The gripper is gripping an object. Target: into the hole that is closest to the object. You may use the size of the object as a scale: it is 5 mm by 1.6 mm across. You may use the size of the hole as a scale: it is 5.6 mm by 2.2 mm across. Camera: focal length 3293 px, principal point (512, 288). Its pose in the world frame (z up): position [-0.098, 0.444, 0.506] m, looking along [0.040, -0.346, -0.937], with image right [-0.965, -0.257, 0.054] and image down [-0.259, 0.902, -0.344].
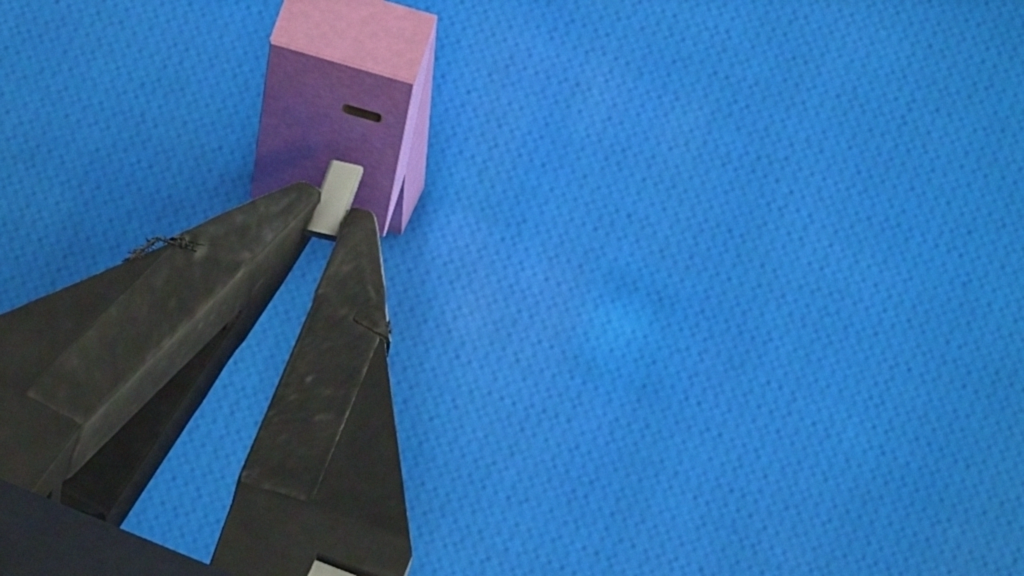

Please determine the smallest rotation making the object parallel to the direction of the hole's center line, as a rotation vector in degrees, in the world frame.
[-1, 0, 1]
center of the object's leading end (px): (346, 166)
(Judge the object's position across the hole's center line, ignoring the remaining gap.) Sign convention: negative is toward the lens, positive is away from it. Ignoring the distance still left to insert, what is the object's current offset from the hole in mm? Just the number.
3
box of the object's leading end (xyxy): [330, 160, 363, 172]
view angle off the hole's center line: 55 deg
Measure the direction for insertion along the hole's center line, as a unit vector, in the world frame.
[0.00, -0.97, -0.23]
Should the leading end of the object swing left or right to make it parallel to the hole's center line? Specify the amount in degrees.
left, 1 deg
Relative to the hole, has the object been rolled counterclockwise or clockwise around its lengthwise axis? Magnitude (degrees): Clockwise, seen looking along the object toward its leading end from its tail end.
counterclockwise, 7 deg
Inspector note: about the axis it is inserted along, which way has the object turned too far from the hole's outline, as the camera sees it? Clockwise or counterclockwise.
counterclockwise
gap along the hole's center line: 8 mm
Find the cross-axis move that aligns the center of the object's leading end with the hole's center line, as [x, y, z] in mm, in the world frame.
[-0.1, -0.7, 3.0]
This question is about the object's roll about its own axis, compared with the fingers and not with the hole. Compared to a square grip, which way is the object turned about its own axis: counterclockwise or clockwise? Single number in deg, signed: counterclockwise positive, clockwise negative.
+7
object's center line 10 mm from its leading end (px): (327, 219)
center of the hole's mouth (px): (362, 113)
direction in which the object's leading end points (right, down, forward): [0.25, -0.79, 0.56]
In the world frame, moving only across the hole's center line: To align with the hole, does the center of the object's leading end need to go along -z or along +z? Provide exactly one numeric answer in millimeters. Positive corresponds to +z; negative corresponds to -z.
+3
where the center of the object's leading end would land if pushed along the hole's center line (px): (360, 125)
